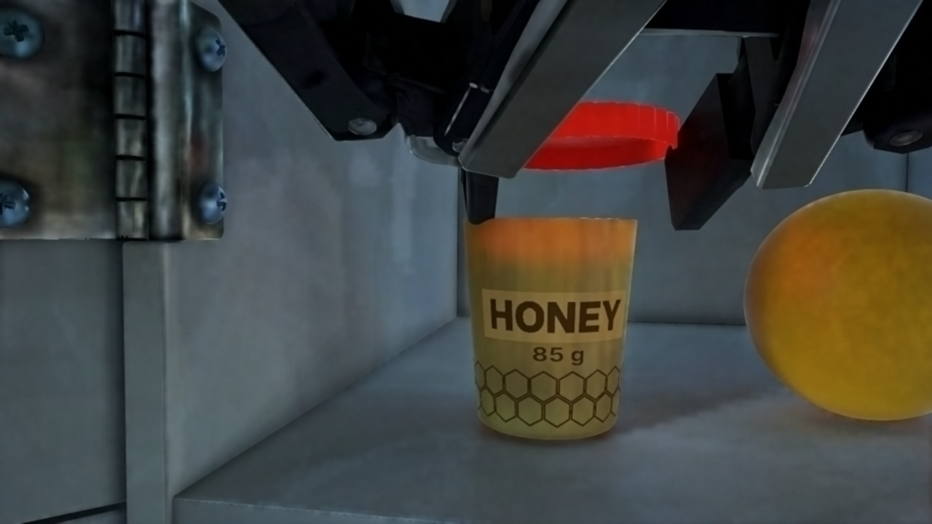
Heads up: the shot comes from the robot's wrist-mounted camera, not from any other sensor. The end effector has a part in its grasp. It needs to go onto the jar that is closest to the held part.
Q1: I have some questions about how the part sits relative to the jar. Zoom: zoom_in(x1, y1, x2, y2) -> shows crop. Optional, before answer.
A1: zoom_in(340, 20, 740, 420)
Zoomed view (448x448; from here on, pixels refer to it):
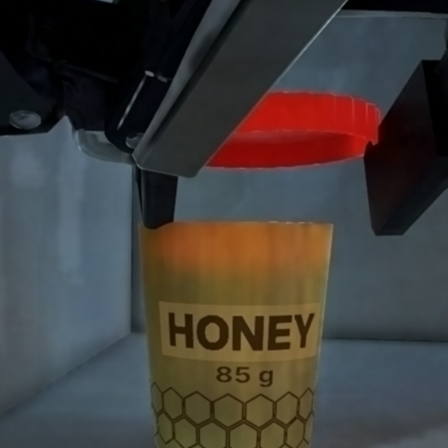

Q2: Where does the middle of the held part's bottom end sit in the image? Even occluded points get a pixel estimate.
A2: [267, 152]

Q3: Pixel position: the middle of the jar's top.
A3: [234, 223]

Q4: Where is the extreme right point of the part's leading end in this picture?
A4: [379, 148]

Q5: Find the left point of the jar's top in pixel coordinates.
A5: [138, 223]

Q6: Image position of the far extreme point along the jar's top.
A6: [235, 224]

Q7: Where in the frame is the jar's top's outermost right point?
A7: [333, 224]

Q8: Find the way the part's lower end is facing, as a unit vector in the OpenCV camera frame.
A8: [0.01, 1.00, -0.02]

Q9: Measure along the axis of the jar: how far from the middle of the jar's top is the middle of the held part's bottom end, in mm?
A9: 17 mm

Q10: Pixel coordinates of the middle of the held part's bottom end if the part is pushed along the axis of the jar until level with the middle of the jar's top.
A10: [266, 223]

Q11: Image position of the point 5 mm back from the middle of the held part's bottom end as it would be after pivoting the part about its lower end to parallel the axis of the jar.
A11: [267, 130]

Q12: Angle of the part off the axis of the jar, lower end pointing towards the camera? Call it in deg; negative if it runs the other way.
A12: 4

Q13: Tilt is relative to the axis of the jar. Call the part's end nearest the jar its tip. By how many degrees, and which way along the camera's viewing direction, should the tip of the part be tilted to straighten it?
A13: 4° away from the camera

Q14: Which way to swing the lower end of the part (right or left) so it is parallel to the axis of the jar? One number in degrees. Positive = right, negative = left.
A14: -1
